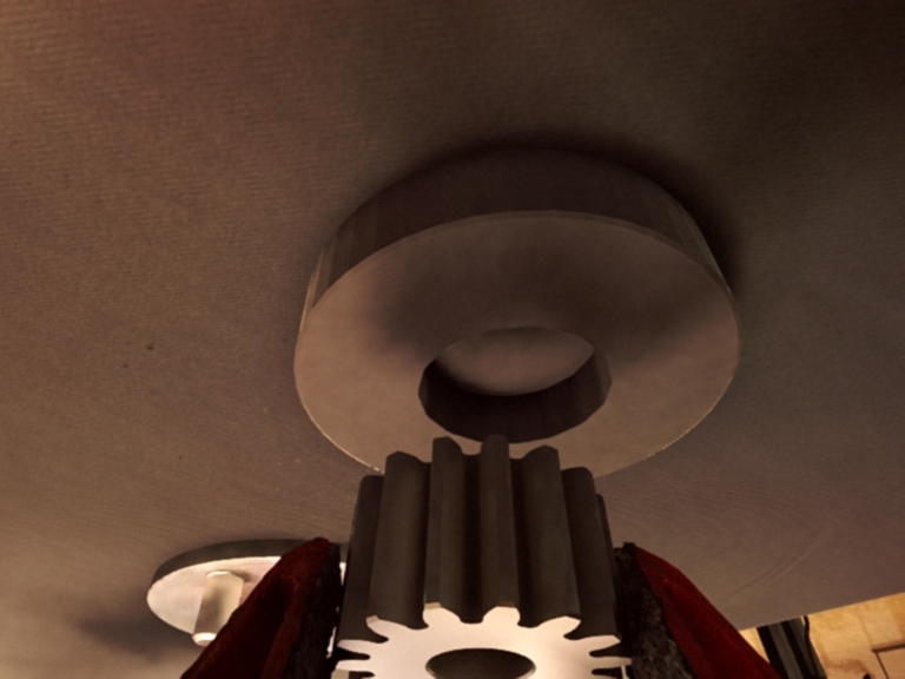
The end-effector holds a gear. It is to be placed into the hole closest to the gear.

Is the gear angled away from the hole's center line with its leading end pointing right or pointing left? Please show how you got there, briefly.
Leading end at (478, 508)
20 mm back along its center line: (480, 629)
If it were straight, that would be at (484, 633)
The difference has a component of 4.0 px left
At about 6.7 px/mm, that's 4.0 / 6.7 = 0.6 mm
Its tail end leans asin(0.6 / 20) = 2° that way, so its leading end points right
=> right
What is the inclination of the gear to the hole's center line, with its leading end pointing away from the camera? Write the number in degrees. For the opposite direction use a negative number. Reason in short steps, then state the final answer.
Leading end at (478, 508)
20 mm back along its center line: (480, 629)
If it were straight, that would be at (484, 633)
The difference has a component of 3.8 px toward the camera
At about 2.01 px/mm, that's 3.8 / 2.01 = 1.9 mm
Its tail end leans asin(1.9 / 20) = 5° that way, so its leading end points away from the camera
=> 5
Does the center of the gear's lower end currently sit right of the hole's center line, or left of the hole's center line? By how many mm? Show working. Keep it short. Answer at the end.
Leading end at (478, 508), hole at (514, 392)
Gap along the axis ≈ 33.8 mm
Pushed straight in, it lands at (470, 359)
Its miss has a component of 41.0 px left
Scale that way ≈ 4.55 px/mm
Offset = 41.0 / 4.55 = 9.0 mm
=> 9.0 mm left
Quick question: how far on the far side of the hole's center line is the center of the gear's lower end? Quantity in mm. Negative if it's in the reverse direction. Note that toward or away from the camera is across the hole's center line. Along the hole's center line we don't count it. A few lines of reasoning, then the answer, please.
Leading end at (478, 508), hole at (514, 392)
Gap along the axis ≈ 33.8 mm
Pushed straight in, it lands at (470, 359)
Its miss has a component of 36.0 px toward the camera
Scale that way ≈ 2.82 px/mm
Offset = 36.0 / 2.82 = 12.8 mm
=> -12.8
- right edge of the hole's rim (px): (611, 384)
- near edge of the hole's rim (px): (511, 326)
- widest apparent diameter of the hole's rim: 193 px
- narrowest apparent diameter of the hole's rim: 116 px
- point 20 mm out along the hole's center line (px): (523, 470)
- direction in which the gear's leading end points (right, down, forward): [0.02, -0.68, 0.74]
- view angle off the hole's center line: 53°
